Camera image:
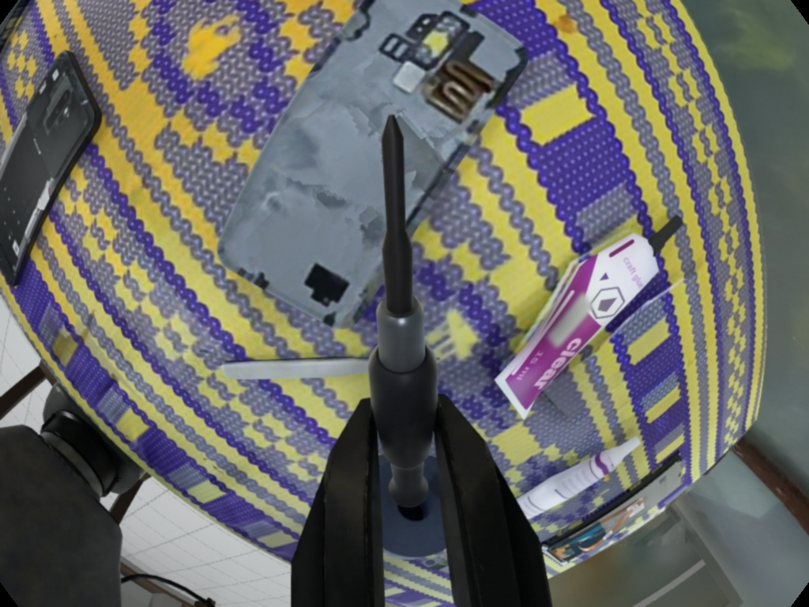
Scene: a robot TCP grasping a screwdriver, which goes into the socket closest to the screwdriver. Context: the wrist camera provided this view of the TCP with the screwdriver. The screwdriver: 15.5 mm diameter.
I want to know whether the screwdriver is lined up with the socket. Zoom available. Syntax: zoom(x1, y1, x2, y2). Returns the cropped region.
zoom(360, 440, 460, 540)
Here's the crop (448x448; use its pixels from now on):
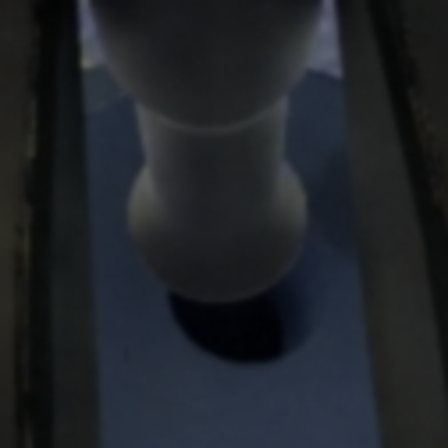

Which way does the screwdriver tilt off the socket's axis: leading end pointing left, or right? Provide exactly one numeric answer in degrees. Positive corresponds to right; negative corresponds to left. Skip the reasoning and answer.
7

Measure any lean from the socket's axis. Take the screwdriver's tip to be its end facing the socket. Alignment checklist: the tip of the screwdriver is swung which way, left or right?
right

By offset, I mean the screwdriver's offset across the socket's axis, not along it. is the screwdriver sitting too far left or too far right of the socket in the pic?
too far left

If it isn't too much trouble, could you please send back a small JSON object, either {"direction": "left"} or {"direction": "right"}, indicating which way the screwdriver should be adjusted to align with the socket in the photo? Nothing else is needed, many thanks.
{"direction": "right"}

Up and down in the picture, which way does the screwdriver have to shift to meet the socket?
Down

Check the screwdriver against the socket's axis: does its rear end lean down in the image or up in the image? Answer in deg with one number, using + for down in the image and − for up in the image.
-1

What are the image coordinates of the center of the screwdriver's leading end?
(217, 222)

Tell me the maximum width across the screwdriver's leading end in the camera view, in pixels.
175

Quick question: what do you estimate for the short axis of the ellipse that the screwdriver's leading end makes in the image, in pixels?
160

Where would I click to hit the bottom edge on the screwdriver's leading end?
(218, 304)

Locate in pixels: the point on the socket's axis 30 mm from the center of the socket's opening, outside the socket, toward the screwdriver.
(291, 222)

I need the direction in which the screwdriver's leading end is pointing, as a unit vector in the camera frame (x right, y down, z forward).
[0.02, 0.72, 0.69]

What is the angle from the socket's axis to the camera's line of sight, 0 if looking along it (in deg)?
13

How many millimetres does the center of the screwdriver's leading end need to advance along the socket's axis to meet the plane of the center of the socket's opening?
Can't tell exactly when looking along the axis: about 15 to 33 mm. A look from the side would help.

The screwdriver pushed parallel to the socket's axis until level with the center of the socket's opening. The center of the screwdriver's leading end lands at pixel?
(196, 268)
